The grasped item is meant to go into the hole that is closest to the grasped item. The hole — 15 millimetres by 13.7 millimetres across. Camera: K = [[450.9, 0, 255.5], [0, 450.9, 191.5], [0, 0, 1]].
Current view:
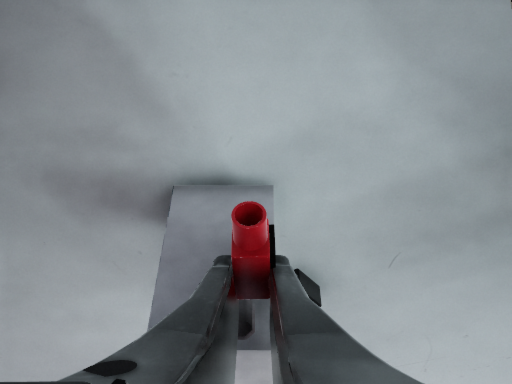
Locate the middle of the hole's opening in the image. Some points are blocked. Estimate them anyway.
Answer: (232, 315)
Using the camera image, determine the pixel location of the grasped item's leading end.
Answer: (255, 279)
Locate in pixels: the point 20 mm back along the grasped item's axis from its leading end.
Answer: (253, 243)
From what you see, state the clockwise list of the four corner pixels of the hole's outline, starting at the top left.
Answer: (214, 296), (252, 296), (252, 336), (210, 336)
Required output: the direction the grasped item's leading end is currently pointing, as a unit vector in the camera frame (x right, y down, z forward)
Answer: [0.03, 0.66, 0.75]
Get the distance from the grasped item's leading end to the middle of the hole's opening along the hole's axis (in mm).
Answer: 20 mm
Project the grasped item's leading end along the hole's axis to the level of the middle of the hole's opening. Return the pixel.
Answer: (256, 309)
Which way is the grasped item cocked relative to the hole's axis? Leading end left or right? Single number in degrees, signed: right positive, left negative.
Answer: +1.0
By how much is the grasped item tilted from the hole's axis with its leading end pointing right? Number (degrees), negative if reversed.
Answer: +1.0
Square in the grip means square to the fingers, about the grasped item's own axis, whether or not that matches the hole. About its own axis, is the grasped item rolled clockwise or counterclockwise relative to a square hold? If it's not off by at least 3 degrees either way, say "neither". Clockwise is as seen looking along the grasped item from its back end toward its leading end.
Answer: neither
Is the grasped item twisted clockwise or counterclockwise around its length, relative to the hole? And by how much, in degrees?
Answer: counterclockwise, 1.1 degrees
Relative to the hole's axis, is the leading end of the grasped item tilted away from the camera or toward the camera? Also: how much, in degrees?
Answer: away, 0.6 degrees
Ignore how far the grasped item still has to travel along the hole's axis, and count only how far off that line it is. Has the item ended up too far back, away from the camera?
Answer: Yes
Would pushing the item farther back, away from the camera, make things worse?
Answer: Yes
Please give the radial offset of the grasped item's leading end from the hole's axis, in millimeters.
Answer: 9 mm
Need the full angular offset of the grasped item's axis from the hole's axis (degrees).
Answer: 1.2 degrees
